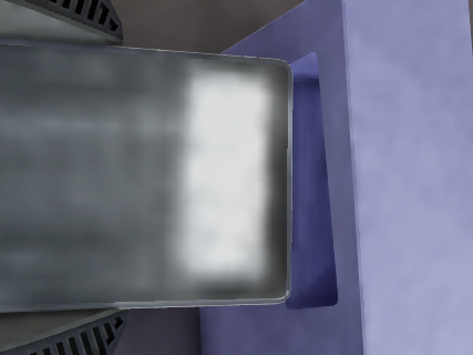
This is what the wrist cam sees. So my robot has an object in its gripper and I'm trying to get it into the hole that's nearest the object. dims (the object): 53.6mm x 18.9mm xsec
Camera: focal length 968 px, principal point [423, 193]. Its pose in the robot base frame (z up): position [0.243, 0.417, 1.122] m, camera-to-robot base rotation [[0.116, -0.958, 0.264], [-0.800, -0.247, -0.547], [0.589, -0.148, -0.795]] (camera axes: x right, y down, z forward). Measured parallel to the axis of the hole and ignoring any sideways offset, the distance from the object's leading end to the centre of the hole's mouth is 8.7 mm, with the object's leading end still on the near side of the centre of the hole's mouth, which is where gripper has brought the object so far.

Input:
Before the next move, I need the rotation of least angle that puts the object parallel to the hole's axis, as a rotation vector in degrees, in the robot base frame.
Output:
[12, 3, 2]

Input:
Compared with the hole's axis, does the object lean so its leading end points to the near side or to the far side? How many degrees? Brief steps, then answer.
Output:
If it were straight, the object would be seen about 62° from end-on
It's seen about 74° from end-on
Its rear end leans 74 - 62 = 12° to the far side, so its leading end points to the near side
Final answer: 12° to the near side

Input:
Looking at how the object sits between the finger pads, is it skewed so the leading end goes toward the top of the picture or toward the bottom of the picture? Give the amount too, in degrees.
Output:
2° down

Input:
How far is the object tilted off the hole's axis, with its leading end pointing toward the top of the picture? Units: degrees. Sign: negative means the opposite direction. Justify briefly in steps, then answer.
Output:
Leading end at [283, 181]
50 mm back along its center line: [46, 175]
If it were straight, that would be at [56, 174]
The difference has a component of 1.9 px toward the bottom of the picture
At about 4.99 px/mm, that's 1.9 / 4.99 = 0.4 mm
Its rear end leans asin(0.4 / 50) = 0° that way
Final answer: 0

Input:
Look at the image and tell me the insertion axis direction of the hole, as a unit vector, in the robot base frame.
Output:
[0.23, -0.97, 0.00]

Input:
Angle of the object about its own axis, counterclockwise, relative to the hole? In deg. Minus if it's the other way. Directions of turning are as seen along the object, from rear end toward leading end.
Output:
-10

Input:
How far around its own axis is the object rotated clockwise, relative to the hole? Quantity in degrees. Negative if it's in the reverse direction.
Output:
10

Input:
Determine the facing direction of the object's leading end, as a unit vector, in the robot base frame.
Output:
[0.20, -0.96, 0.21]

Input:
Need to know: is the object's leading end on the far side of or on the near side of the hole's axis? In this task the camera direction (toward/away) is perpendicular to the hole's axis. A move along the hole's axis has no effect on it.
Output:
near side

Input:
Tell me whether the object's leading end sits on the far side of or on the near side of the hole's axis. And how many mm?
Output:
6.0 mm to the near side
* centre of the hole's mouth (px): [303, 182]
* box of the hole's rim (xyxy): [274, 56, 337, 309]
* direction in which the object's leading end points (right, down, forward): [0.91, 0.02, 0.41]
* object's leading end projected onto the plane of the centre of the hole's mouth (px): [316, 182]
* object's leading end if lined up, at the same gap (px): [270, 181]
